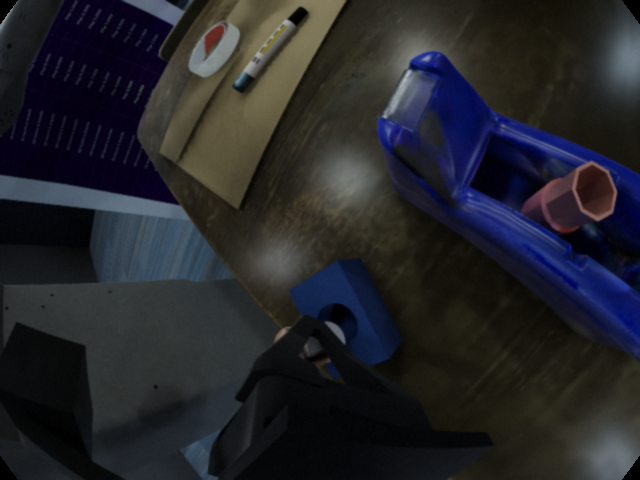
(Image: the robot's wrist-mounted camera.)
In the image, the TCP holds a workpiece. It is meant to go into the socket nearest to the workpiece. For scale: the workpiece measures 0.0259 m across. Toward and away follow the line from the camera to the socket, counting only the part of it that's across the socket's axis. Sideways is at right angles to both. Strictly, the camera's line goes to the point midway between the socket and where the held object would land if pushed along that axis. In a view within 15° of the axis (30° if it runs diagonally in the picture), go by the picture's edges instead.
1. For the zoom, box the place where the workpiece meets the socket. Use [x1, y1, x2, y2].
[270, 260, 390, 380]
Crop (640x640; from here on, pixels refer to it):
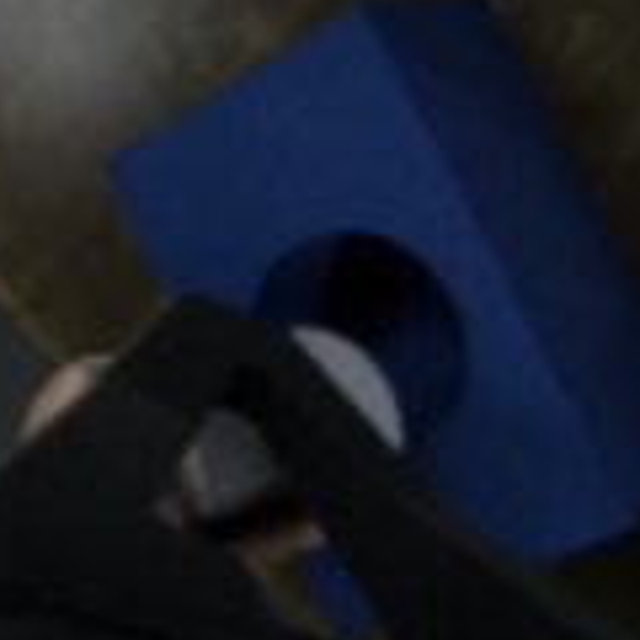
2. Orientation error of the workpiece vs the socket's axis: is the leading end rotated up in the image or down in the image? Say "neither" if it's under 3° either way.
Down
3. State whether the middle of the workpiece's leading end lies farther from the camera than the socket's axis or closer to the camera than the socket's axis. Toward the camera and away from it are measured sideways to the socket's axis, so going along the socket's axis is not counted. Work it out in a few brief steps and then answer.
Leading end at (313, 433), socket at (354, 348)
Gap along the axis ≈ 9.7 mm
Pushed straight in, it lands at (349, 410)
Its miss has a component of 36.2 px farther from the camera
Scale that way ≈ 6.9 px/mm
Offset = 36.2 / 6.9 = 5.2 mm
Answer: Farther
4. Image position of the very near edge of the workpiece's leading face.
(392, 386)
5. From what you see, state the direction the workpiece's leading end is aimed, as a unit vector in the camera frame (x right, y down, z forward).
[0.61, 0.14, 0.78]
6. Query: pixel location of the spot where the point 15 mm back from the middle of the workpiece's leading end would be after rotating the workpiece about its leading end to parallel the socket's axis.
(249, 471)
